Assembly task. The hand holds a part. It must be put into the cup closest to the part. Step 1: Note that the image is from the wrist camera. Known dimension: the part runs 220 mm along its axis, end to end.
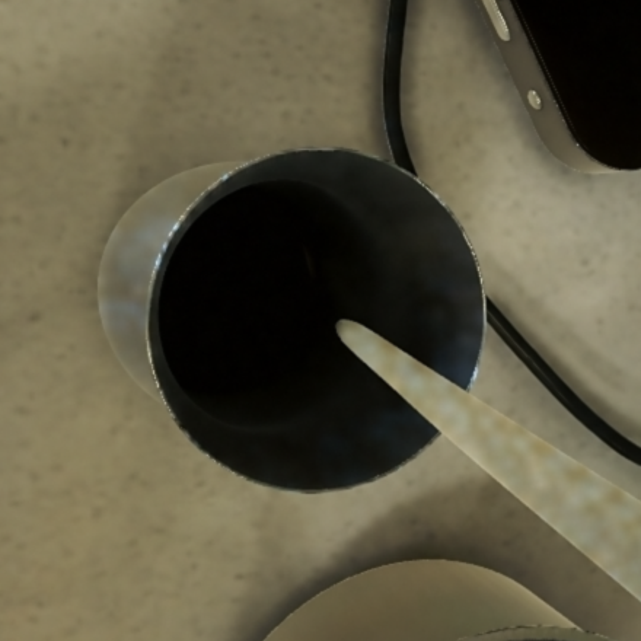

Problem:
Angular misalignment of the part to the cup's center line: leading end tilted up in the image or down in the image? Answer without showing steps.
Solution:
up
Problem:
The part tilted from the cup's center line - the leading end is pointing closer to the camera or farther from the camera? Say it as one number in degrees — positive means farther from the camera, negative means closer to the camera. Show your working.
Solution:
If it were straight, the part would be seen about 17° from end-on
It's seen about 11° from end-on
Its rear end leans 17 - 11 = 6° closer to the camera, so its leading end points farther from the camera
Answer: 6
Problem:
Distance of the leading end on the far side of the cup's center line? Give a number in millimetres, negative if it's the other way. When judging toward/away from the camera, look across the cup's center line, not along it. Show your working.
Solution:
Leading end at x=341, y=325, cup at x=327, y=321
Gap along the axis ≈ 12.2 mm
Pushed straight in, it lands at x=326, y=320
Its miss has a component of 0.9 px closer to the camera
Scale that way ≈ 4.16 px/mm
Offset = 0.9 / 4.16 = 0.2 mm
Answer: -0.2
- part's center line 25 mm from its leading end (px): x=360, y=339
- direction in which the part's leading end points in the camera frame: [-0.30, -0.08, 0.95]
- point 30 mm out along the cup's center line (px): x=365, y=333
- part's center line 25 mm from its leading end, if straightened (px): x=375, y=336
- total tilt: 7°
